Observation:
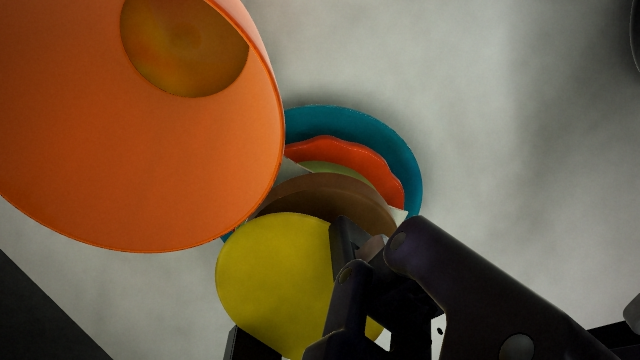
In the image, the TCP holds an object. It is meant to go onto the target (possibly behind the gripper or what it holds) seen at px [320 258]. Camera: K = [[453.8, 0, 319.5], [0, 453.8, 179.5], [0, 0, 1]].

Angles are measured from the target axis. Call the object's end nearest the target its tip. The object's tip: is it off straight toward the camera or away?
Away, by 16°.
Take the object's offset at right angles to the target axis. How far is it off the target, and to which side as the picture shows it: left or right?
8 mm to the left
